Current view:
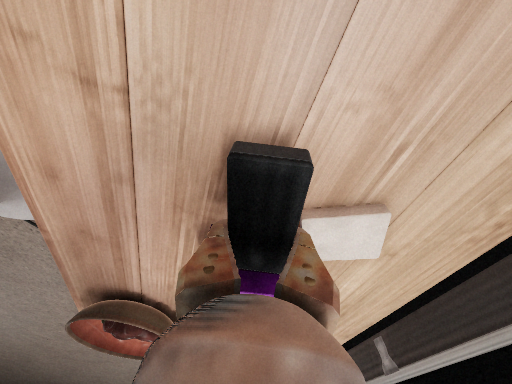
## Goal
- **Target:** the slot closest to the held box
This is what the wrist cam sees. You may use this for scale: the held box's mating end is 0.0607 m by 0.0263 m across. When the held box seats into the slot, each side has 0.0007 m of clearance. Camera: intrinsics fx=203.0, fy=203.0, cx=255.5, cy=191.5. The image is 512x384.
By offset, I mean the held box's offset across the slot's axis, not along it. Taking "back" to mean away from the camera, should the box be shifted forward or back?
back
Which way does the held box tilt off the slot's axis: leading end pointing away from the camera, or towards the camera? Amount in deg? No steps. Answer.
away, 1°
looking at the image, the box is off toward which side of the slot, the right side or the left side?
the right side
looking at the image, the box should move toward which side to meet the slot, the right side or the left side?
the left side
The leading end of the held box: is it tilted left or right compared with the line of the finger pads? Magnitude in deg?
0°
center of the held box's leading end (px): (257, 260)
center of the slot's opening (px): (255, 260)
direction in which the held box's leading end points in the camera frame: [-0.08, 0.80, 0.60]
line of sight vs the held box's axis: 35°
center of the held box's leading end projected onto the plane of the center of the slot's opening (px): (257, 263)
